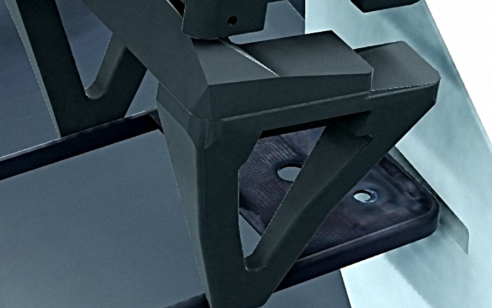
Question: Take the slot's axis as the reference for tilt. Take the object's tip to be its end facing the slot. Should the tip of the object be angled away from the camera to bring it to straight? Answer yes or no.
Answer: no
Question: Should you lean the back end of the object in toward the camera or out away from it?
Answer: away
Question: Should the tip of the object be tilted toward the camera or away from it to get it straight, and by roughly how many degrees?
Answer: Toward the camera, 4°
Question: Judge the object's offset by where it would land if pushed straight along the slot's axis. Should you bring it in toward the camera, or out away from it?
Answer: In toward the camera
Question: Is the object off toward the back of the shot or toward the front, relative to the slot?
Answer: Toward the back
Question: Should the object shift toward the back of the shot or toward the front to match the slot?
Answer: Toward the front
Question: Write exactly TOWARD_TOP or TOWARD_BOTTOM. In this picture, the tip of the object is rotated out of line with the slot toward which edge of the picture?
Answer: TOWARD_TOP
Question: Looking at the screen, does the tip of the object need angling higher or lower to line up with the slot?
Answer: Lower
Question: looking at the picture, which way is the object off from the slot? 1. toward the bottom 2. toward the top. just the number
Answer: 2
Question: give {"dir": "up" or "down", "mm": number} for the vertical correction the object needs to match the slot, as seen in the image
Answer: {"dir": "down", "mm": 6.1}
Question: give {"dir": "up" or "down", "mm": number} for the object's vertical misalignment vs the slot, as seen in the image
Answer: {"dir": "up", "mm": 6.1}
